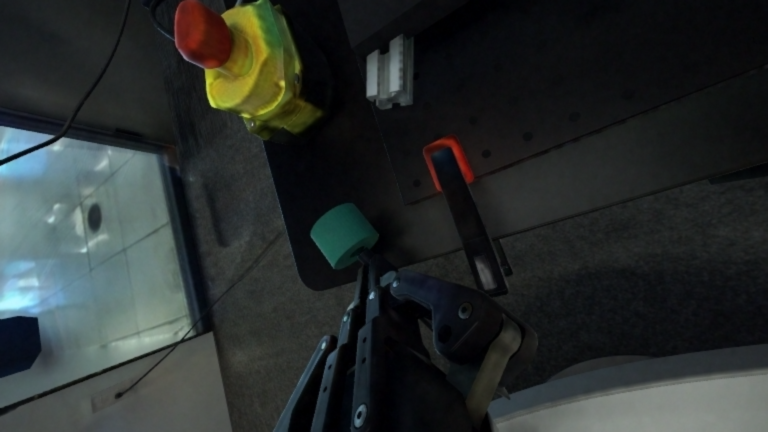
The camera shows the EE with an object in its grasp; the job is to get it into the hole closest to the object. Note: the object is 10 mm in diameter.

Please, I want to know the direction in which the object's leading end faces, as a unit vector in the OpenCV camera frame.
[-0.71, -0.70, 0.00]
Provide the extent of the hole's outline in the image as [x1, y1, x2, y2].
[349, 246, 364, 257]
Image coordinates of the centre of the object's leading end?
(361, 251)
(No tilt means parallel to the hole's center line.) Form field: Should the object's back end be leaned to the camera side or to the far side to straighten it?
The back end should be leaned 16.4° to the camera side.
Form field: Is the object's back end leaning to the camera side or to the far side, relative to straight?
The back end leans 16.4° to the far side.
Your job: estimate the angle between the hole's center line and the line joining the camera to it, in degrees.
75.1
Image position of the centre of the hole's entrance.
(357, 251)
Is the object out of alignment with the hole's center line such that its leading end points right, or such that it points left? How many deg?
7.5° left
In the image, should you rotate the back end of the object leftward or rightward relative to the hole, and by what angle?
Leftward, 7.5°
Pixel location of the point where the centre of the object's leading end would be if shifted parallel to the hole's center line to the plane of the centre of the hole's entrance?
(360, 249)
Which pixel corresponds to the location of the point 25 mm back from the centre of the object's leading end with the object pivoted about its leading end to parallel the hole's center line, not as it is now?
(384, 281)
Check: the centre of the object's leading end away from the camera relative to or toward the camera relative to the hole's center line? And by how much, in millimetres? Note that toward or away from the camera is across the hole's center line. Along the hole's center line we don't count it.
Unclear from this view: probably between 1.0 mm toward and 10.0 mm away. I'd look again from closer, or from another side.
